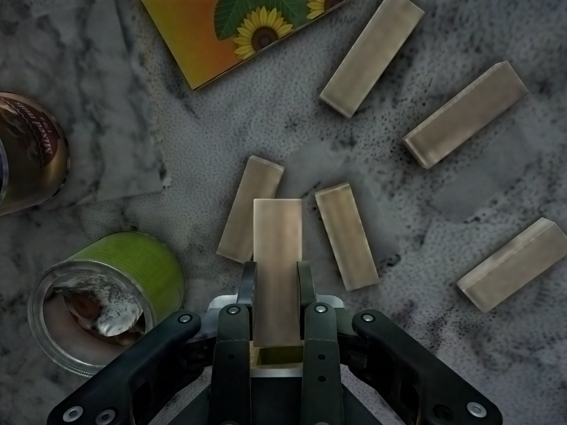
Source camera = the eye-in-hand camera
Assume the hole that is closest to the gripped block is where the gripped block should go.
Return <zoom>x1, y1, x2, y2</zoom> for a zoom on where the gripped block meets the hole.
<zoom>140, 165, 400, 425</zoom>
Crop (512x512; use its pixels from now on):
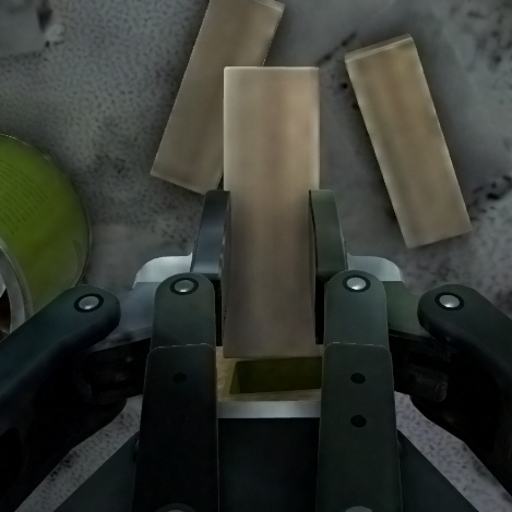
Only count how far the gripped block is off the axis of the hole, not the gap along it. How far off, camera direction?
10.1 mm too close to the camera.
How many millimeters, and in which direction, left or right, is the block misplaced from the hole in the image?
0.9 mm, left
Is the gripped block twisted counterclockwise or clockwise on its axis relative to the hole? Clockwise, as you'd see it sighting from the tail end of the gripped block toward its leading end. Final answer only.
counterclockwise
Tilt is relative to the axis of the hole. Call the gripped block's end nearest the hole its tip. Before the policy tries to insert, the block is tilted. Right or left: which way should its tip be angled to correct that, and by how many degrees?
Right, 8 degrees
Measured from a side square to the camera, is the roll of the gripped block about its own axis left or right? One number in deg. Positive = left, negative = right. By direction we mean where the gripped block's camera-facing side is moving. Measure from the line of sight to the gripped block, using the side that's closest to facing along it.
-2
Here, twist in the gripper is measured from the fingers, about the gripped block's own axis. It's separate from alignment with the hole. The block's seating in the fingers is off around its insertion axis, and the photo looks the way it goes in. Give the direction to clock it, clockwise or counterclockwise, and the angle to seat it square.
clockwise, 3°
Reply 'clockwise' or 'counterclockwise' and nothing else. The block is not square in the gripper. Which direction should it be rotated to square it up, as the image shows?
clockwise
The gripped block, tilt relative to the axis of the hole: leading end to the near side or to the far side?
near side
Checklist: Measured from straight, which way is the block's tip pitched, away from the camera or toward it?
The tip is pitched 14° toward the camera.
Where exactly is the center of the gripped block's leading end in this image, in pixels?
x=270, y=349
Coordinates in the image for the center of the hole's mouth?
x=277, y=374
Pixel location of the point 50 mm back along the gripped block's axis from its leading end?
x=270, y=162
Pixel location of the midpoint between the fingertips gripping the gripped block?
x=271, y=221
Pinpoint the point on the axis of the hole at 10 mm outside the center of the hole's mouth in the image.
x=272, y=343
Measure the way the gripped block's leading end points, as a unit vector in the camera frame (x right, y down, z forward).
[0.00, 1.00, -0.01]
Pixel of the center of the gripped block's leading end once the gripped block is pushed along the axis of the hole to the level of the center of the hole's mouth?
x=276, y=396
